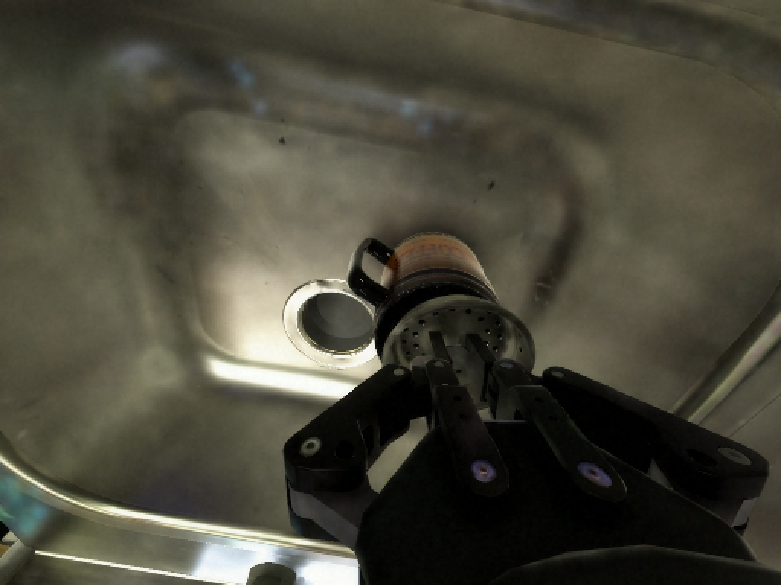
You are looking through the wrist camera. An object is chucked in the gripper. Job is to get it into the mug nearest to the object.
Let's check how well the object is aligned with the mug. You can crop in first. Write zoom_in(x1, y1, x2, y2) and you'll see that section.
zoom_in(330, 200, 580, 450)
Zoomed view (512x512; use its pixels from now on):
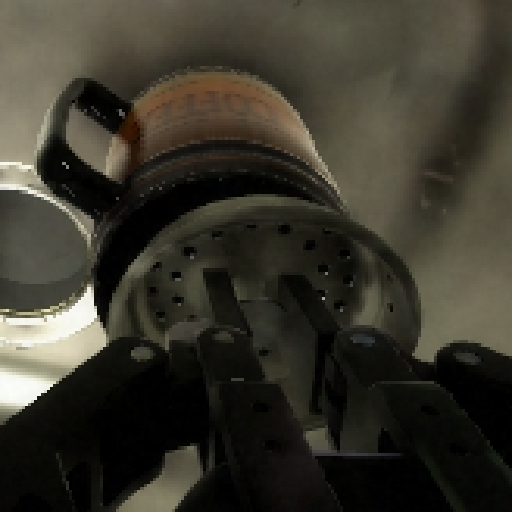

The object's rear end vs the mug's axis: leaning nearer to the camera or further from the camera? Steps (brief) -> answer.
If it were straight, the object would be seen about 37° from end-on
It's seen about 41° from end-on
Its rear end leans 41 - 37 = 4° further from the camera, so its leading end points nearer to the camera
Answer: further

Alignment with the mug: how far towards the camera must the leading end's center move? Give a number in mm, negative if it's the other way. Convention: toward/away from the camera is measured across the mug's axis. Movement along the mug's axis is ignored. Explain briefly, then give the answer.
Leading end at (248, 283), mug at (225, 295)
Gap along the axis ≈ 4.5 mm
Pushed straight in, it lands at (246, 275)
Its miss has a component of 16.9 px nearer to the camera
Scale that way ≈ 2.61 px/mm
Offset = 16.9 / 2.61 = 6.5 mm
Answer: -6.5
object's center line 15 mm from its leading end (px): (255, 319)
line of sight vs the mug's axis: 38°
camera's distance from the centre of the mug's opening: 18.7 cm
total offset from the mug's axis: 10.0 mm
